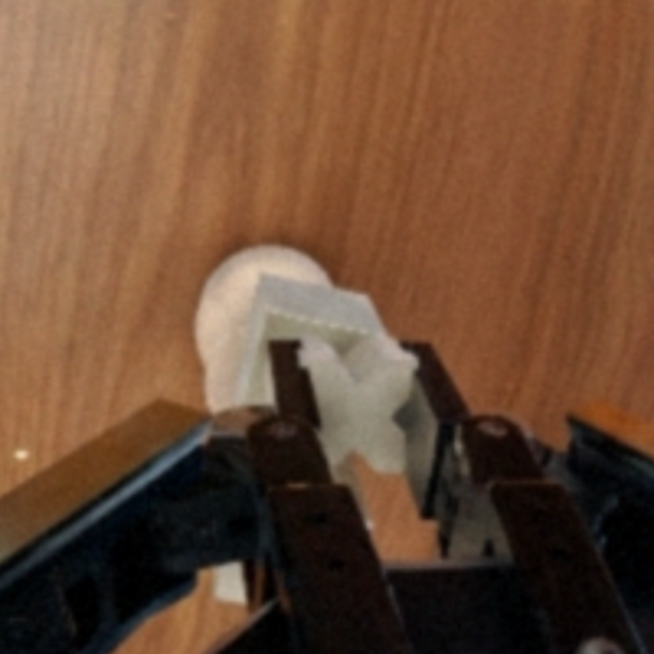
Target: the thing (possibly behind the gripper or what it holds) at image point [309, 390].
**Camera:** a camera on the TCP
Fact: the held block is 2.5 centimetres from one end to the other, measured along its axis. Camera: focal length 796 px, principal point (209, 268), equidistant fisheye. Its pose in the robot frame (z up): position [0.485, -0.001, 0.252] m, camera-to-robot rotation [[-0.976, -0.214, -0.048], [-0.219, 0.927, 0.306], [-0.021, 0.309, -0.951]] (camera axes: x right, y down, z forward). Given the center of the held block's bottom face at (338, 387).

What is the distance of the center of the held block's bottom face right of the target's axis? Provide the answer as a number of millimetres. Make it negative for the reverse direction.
6.5

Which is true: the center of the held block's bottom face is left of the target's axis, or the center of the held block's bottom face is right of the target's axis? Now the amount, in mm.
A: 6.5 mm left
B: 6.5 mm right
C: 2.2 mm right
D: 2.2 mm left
B

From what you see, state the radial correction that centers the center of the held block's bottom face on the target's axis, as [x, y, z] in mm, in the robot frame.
[5.3, 4.0, 0.0]

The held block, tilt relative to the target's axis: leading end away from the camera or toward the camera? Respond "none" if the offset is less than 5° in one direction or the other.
away

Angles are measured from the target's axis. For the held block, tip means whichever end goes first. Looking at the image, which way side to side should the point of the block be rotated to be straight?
Right

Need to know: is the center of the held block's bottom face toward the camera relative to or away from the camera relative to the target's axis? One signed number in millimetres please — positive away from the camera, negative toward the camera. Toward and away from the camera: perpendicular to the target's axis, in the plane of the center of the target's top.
-1.0
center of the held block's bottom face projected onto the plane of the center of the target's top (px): (336, 380)

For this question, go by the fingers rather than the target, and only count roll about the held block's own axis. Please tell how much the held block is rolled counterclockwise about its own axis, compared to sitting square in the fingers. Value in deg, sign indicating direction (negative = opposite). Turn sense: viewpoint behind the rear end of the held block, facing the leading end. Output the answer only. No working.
0

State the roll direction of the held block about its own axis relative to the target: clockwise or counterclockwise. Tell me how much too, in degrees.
counterclockwise, 11°

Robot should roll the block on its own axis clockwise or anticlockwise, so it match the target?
clockwise
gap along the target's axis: 4.0 mm

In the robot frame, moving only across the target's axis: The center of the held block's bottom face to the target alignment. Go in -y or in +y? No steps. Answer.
+y
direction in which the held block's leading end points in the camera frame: [0.01, -0.09, 1.00]
